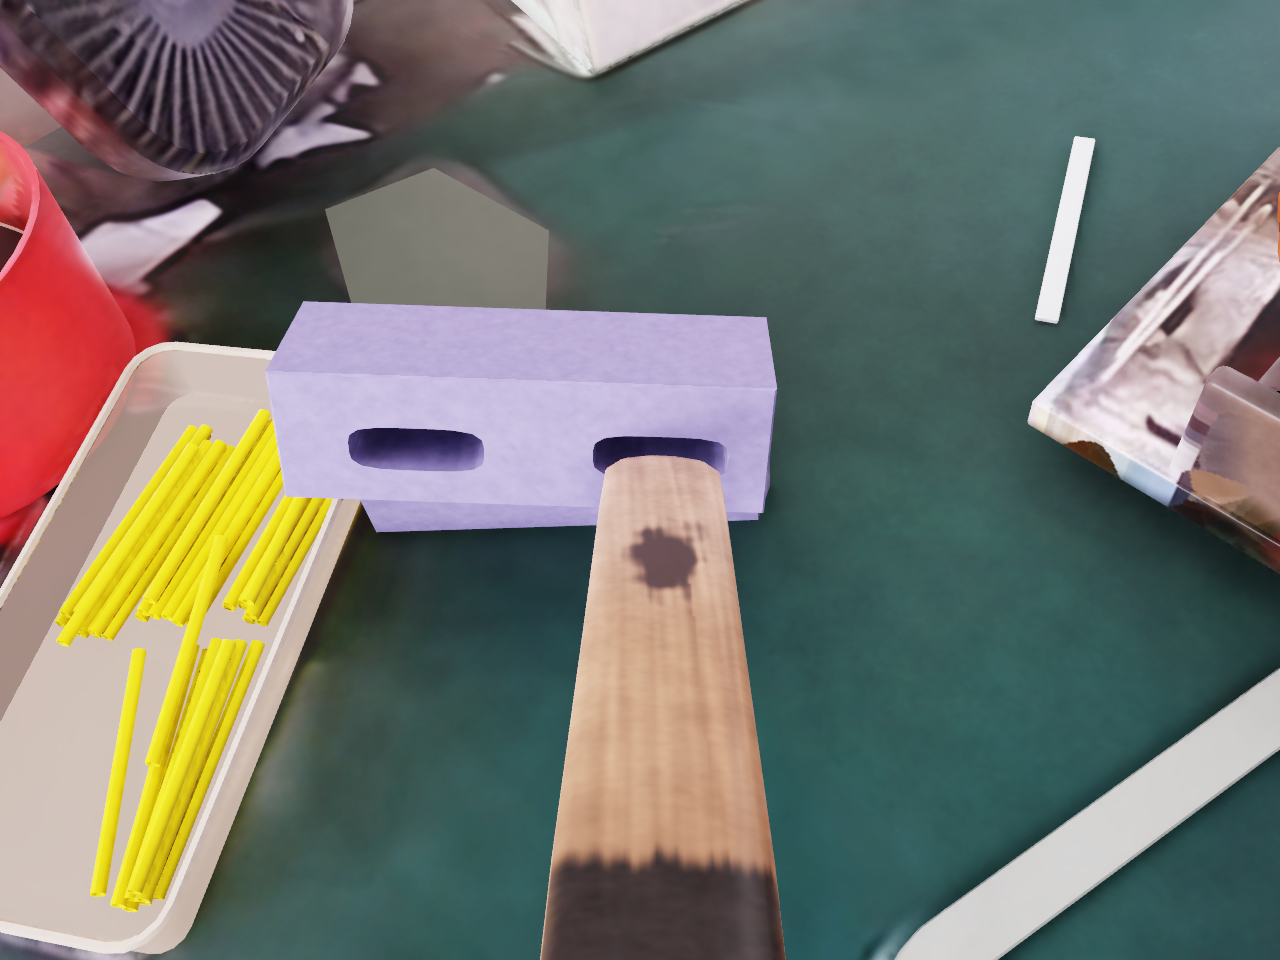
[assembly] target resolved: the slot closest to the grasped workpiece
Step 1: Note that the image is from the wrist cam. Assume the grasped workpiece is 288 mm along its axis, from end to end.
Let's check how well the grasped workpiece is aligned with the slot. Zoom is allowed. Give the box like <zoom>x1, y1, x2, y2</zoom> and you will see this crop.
<zoom>450, 380, 870, 800</zoom>
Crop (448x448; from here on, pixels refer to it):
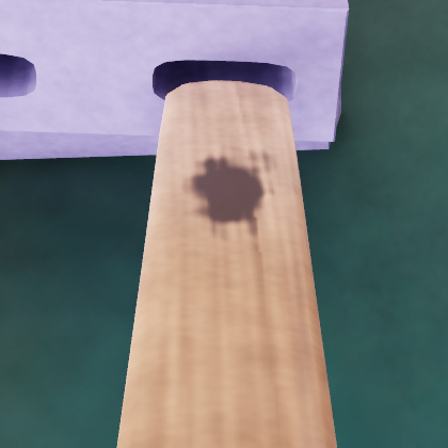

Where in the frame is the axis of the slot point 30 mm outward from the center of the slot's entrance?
(224, 180)

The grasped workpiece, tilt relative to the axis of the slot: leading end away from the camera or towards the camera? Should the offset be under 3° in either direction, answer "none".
away

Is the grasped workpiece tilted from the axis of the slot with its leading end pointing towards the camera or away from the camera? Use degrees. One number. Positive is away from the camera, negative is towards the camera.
5

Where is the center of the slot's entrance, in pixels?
(224, 83)

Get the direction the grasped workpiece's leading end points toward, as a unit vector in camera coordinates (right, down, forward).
[0.02, -0.48, 0.88]

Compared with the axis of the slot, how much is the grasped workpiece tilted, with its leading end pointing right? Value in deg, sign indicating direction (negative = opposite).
0

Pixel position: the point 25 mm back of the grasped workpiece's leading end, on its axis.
(226, 155)

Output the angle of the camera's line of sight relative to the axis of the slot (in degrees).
33°

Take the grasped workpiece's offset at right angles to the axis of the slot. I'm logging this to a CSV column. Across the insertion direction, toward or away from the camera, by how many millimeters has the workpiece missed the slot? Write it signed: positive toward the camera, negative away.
4.2

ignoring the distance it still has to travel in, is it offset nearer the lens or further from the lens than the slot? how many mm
nearer the lens, 4.2 mm

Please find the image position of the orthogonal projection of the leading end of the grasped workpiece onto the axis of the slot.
(224, 104)

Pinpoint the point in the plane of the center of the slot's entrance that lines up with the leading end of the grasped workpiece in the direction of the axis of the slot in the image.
(226, 64)
